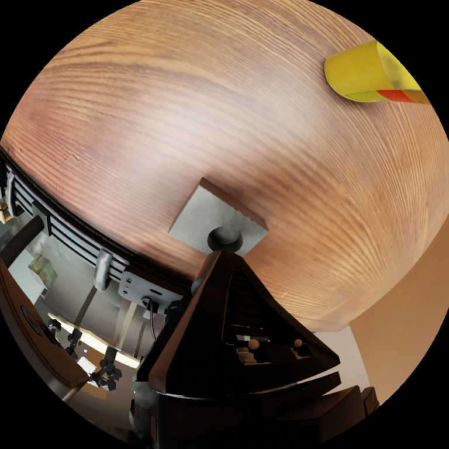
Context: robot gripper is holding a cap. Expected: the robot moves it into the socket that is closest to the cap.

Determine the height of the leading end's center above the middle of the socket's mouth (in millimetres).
40.8
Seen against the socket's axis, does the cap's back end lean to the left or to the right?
Left
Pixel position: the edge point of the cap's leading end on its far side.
(225,285)
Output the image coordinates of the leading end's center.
(225,269)
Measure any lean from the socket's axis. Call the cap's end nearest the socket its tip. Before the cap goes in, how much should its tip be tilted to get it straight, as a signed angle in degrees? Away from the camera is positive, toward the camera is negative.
-8°
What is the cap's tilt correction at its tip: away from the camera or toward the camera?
The tip needs 8° toward the camera.
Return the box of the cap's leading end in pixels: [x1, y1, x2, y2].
[203, 250, 248, 285]
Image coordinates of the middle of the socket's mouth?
(225,241)
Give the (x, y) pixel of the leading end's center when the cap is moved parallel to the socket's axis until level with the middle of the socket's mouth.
(224,235)
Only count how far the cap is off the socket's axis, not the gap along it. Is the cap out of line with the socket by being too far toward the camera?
Yes
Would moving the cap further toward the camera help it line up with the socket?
No
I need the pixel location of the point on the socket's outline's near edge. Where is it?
(224,226)
